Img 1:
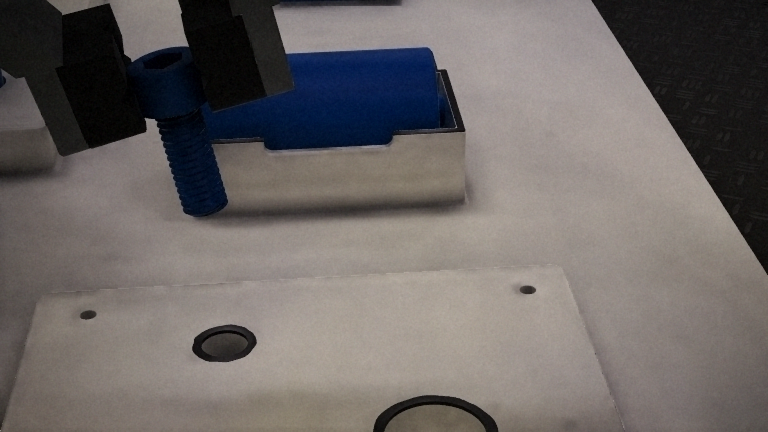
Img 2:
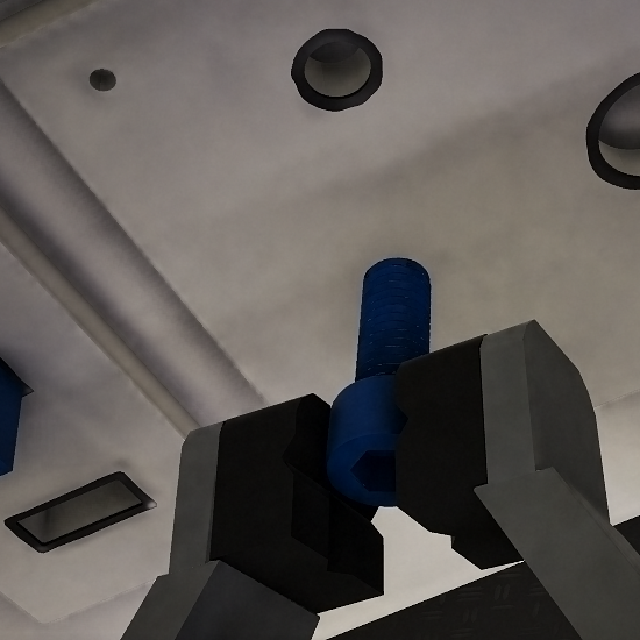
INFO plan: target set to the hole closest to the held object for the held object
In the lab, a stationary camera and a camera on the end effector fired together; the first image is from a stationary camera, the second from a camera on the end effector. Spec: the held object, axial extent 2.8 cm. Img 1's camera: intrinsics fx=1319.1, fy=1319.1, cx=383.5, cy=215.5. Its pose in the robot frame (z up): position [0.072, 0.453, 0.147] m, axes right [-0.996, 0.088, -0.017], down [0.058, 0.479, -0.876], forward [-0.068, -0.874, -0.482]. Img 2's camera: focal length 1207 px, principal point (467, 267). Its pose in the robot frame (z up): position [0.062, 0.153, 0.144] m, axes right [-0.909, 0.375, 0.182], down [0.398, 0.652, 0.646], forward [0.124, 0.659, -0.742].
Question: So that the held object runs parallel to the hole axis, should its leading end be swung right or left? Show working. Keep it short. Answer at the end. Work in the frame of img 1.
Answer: Leading end at (205, 206)
20 mm back along its center line: (175, 104)
If it were straight, that would be at (196, 102)
The difference has a component of 20.9 px left
At about 5.97 px/mm, that's 20.9 / 5.97 = 3.5 mm
Its rear end leans asin(3.5 / 20) = 10° that way, so its leading end points right
Final answer: Left

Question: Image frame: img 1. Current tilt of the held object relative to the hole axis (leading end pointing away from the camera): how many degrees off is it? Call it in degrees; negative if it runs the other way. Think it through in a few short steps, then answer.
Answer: Leading end at (205, 206)
20 mm back along its center line: (175, 104)
If it were straight, that would be at (196, 102)
The difference has a component of 2.0 px away from the camera
At about 2.37 px/mm, that's 2.0 / 2.37 = 0.8 mm
Its rear end leans asin(0.8 / 20) = 2° that way, so its leading end points towards the camera
Final answer: -2

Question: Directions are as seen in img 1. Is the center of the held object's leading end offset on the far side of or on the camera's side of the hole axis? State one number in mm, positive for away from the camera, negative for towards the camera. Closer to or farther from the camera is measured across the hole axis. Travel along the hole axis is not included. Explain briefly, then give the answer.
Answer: Img 1: leading end at (205, 206), hole at (224, 343)
Img 2: leading end at (397, 282), hole at (338, 70)
Let g be the gap along the axis, d the offset away from img 1's camera, and s the offset to the right in img 1
s ≈ -1.1 mm
In img 1 it looks 24.2 mm out along the axis: 0.83 g + 0.56 d = 24.2
In img 2 it looks 25.7 mm out along the axis: 0.53 g - 0.79 d - 0.31 s = 25.7
Solving: g = 35.0 mm, d = -8.6 mm
Final answer: -8.6
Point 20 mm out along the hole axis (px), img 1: (216, 254)
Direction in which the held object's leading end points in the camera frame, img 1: [0.20, 0.87, 0.46]
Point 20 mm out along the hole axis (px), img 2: (354, 155)
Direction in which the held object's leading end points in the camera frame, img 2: [-0.01, -0.69, 0.73]
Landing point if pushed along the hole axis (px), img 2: (362, 119)
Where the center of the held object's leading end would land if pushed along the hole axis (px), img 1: (221, 369)
